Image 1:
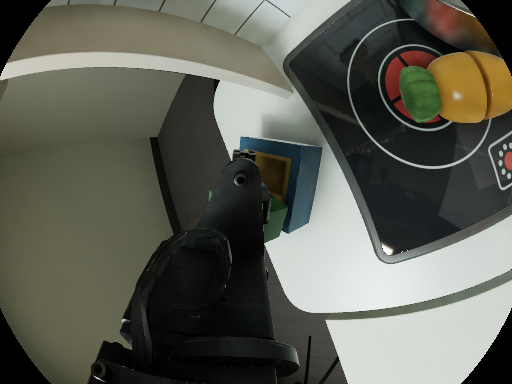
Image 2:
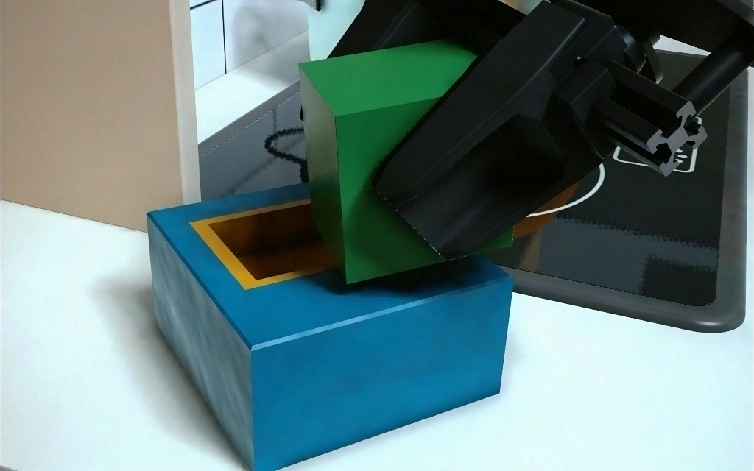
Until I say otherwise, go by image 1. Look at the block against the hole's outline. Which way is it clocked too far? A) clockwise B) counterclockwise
A

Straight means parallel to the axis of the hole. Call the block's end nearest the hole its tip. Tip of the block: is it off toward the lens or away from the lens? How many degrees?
Toward the lens, 8°

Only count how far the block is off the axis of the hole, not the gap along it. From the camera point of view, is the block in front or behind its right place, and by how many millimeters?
In front, 3 mm

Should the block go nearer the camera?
No

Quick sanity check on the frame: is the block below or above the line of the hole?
Below

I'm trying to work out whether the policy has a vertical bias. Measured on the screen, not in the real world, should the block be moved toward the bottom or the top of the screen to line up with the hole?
Top

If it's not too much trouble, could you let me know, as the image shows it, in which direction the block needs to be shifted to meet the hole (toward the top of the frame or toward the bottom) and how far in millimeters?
Toward the top of the frame, 25 mm
